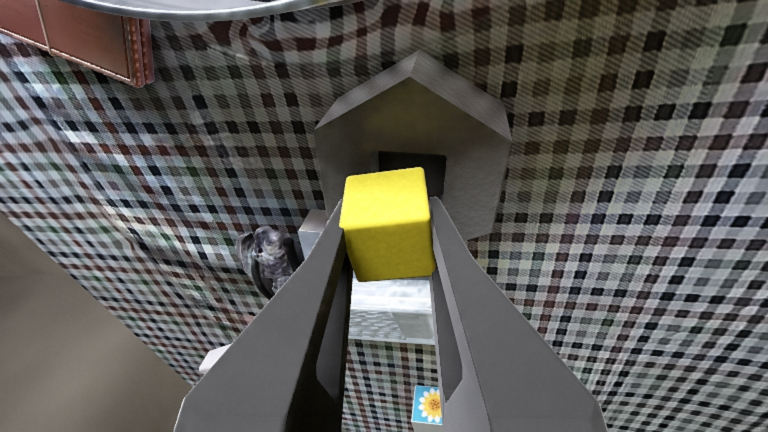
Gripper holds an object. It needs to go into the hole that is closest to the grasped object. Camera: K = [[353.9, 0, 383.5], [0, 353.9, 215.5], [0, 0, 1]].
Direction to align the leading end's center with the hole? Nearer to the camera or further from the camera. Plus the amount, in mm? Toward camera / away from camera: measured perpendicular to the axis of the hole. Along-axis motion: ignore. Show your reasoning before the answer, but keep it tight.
Leading end at [390, 200], hole at [407, 185]
Gap along the axis ≈ 18.3 mm
Pushed straight in, it lands at [397, 174]
Its miss has a component of 8.1 px nearer to the camera
Scale that way ≈ 2.03 px/mm
Offset = 8.1 / 2.03 = 4.0 mm
=> 4.0 mm further
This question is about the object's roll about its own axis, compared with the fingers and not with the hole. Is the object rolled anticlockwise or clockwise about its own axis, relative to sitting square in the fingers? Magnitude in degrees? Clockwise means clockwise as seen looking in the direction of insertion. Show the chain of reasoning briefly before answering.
Across its leading end, its midline runs from [354, 204] to [426, 195]
Square in the fingers, that would run from [353, 200] to [427, 199]
So it's rolled about 8° anticlockwise
=> 8° anticlockwise
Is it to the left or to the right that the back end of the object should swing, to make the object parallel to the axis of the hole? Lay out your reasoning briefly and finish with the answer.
Leading end at [390, 200]
20 mm back along its center line: [389, 238]
If it were straight, that would be at [380, 235]
The difference has a component of 9.8 px to the right
At about 3.05 px/mm, that's 9.8 / 3.05 = 3.2 mm
Its back end leans asin(3.2 / 20) = 9° that way, so its leading end points to the left
=> Left
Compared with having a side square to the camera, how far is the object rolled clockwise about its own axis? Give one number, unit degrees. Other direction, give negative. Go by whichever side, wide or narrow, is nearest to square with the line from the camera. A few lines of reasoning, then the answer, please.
Across its leading end, its midline runs from [354, 204] to [426, 195]
Square to the camera, that would run from [353, 199] to [426, 200]
So it's rolled about 9° anticlockwise
=> -9
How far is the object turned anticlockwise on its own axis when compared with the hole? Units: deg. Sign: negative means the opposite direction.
+8
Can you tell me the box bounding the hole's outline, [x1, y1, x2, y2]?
[369, 150, 447, 216]
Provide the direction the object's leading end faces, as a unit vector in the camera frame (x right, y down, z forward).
[0.02, -0.66, 0.75]
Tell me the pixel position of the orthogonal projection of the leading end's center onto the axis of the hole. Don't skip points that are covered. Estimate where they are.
[401, 211]
